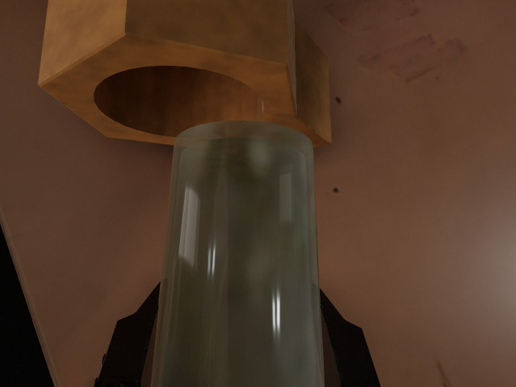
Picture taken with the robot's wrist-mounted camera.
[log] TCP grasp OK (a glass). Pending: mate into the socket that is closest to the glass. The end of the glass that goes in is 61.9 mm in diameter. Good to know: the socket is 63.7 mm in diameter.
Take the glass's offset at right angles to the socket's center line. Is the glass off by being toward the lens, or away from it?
Away from the lens, 22.6 mm.
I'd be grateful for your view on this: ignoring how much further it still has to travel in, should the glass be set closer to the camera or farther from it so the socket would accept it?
closer
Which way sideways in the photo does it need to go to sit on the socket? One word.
left
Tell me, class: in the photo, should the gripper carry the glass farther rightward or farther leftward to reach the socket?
It should carry it farther leftward.
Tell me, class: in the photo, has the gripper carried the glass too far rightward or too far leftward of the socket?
It has carried it too far rightward.
